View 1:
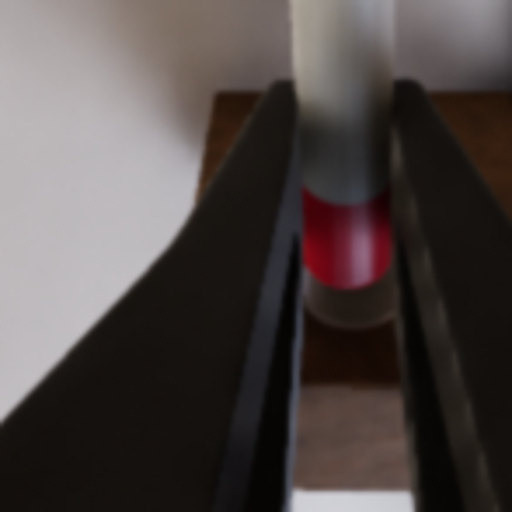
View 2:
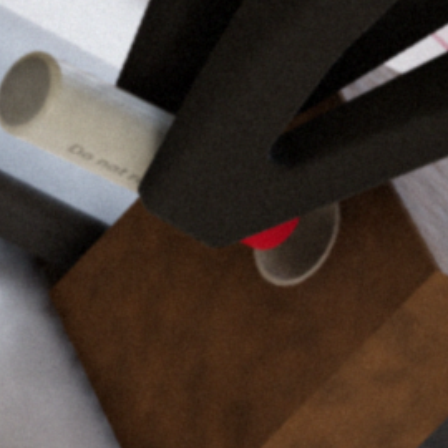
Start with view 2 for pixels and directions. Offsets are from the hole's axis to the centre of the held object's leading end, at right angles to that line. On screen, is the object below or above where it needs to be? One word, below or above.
above
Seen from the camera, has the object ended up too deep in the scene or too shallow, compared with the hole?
Too shallow
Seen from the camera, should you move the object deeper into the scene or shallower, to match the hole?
Deeper
